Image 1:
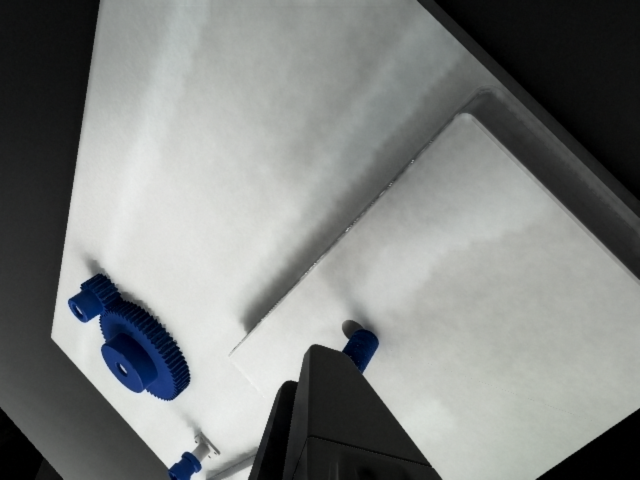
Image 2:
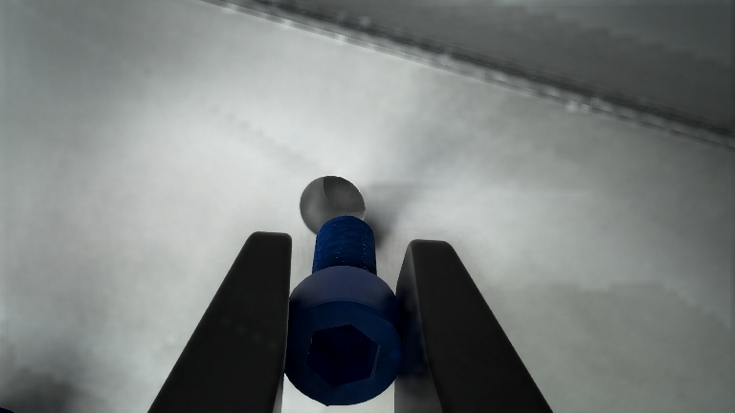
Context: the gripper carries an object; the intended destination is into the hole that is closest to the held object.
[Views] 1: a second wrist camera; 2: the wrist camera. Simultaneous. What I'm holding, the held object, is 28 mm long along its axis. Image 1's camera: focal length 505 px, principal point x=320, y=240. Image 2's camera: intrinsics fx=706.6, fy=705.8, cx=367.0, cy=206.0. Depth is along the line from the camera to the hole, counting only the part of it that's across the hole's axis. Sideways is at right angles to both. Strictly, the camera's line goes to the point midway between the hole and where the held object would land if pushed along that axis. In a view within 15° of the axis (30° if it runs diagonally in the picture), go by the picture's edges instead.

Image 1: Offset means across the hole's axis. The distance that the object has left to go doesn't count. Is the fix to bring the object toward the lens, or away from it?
Away from the lens, 3 mm.
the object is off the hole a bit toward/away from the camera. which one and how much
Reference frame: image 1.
toward, 3 mm
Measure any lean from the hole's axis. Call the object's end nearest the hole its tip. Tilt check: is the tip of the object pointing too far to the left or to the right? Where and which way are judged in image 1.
left
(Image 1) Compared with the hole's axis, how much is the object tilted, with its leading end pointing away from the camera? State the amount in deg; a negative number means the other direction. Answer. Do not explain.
11
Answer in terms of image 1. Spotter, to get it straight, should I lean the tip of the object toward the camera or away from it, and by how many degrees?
Toward the camera, 11°
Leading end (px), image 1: x=365, y=340
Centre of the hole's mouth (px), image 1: x=354, y=332
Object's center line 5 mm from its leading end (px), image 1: x=359, y=349
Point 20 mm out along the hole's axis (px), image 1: x=316, y=376
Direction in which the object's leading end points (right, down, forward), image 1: [0.43, -0.41, 0.81]
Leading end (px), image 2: x=345, y=241
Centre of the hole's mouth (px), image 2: x=332, y=208
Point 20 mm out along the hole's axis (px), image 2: x=293, y=255
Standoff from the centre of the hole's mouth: 1 mm
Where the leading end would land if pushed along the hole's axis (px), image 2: x=347, y=238
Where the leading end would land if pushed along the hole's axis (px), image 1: x=367, y=337
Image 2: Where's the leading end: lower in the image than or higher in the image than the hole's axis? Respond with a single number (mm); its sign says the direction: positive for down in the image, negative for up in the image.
4
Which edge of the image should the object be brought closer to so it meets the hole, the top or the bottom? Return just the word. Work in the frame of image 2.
top
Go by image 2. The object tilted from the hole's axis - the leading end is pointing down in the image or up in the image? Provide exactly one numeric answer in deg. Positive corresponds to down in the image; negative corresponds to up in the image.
-6
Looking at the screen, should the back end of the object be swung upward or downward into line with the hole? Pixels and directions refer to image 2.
upward
